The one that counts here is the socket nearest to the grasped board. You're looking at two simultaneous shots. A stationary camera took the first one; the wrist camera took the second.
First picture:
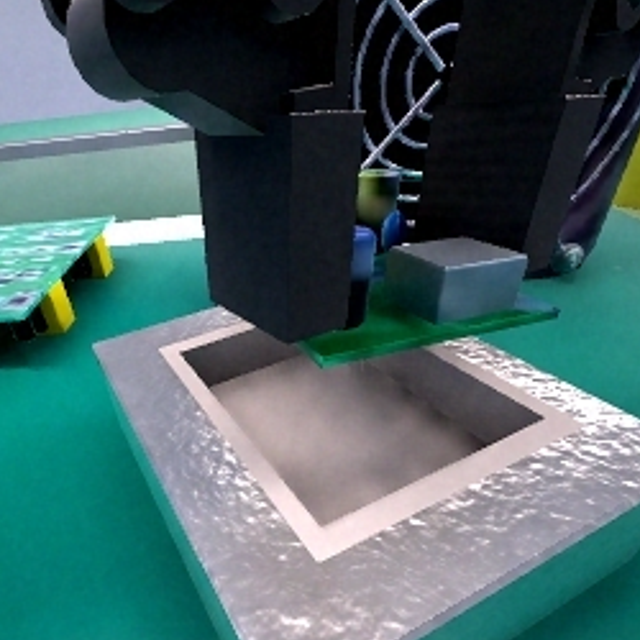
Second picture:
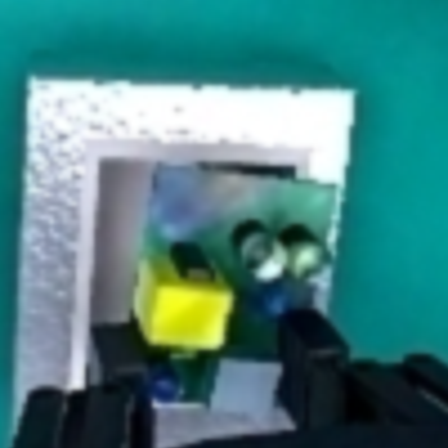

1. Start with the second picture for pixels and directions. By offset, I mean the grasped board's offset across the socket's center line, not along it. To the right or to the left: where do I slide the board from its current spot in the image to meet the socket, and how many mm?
To the left, 6.4 mm
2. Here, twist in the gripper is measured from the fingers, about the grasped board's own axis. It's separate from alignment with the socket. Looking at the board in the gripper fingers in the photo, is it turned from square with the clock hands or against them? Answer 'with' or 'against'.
with
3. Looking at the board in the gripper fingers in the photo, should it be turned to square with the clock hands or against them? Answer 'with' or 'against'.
against
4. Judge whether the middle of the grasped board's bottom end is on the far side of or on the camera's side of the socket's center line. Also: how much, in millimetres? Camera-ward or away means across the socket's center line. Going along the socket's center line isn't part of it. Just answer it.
1.9 mm to the camera's side
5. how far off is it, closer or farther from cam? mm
closer, 1.9 mm
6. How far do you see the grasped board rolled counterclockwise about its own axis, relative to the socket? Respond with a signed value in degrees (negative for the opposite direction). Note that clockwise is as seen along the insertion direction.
-6
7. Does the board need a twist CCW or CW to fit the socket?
It needs a 6° twist CCW.
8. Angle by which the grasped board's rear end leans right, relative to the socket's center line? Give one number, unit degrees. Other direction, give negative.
5
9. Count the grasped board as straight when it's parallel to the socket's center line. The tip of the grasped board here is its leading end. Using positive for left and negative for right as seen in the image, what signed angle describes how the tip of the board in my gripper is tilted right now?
5°
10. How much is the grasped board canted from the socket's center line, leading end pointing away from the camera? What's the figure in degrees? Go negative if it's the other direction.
0
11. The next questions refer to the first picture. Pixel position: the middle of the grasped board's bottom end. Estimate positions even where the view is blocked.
[349, 285]
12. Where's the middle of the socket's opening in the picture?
[333, 380]
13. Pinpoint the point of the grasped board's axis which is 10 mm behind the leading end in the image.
[356, 219]
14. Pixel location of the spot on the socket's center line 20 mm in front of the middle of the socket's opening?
[338, 266]
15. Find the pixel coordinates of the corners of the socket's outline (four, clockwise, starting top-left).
[178, 352], [340, 300], [546, 418], [321, 527]
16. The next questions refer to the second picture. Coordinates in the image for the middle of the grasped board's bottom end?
[225, 292]
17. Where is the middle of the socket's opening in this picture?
[188, 281]
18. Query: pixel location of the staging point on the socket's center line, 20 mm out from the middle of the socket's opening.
[199, 323]
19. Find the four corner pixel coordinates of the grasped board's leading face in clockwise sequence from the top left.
[156, 162], [338, 183], [286, 407], [112, 395]
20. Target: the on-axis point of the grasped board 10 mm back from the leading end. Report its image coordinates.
[237, 312]
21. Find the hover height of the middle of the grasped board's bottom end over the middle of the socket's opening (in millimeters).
14.3
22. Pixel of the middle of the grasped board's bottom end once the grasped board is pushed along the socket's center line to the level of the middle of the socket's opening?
[215, 263]
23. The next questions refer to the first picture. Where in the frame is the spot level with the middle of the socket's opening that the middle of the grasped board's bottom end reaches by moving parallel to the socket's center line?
[344, 361]
